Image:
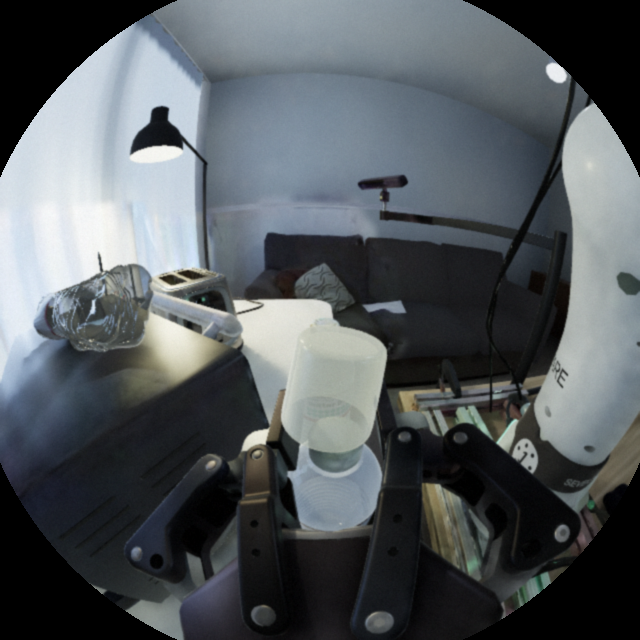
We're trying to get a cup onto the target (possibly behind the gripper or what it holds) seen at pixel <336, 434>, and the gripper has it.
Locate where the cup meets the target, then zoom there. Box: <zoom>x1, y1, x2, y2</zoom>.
<zoom>230, 280, 440, 490</zoom>
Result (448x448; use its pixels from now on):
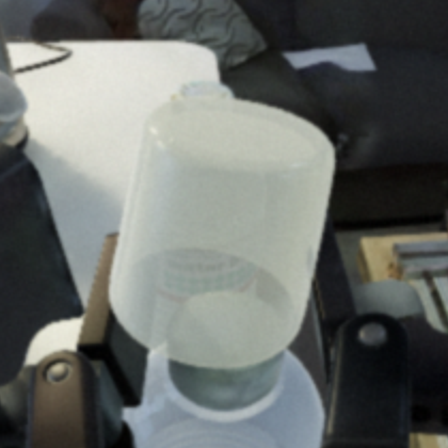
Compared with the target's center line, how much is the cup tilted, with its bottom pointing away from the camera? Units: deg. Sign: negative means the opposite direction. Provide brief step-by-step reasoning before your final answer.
If it were straight, the cup would be seen about 42° from end-on
It's seen about 51° from end-on
Its upper end leans 51 - 42 = 9° away from the camera, so its bottom points toward the camera
Answer: -9
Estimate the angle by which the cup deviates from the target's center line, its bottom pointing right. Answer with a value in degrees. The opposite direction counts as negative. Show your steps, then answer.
Bottom at [206, 299]
30 mm back along its center line: [234, 168]
If it were straight, that would be at [210, 179]
The difference has a component of 23.0 px right
At about 5.8 px/mm, that's 23.0 / 5.8 = 4.0 mm
Its upper end leans asin(4.0 / 30) = 8° that way, so its bottom points left
Answer: -8
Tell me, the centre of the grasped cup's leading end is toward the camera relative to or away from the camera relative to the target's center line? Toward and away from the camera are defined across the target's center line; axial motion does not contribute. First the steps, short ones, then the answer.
Bottom at [206, 299], target at [227, 329]
Gap along the axis ≈ 13.0 mm
Pushed straight on, it lands at [205, 337]
Its miss has a component of 9.5 px toward the camera
Scale that way ≈ 3.42 px/mm
Offset = 9.5 / 3.42 = 2.8 mm
Answer: toward
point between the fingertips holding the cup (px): [222, 243]
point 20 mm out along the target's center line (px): [232, 266]
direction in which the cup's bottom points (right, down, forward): [-0.15, 0.95, 0.27]
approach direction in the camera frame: [-0.01, 0.91, 0.41]
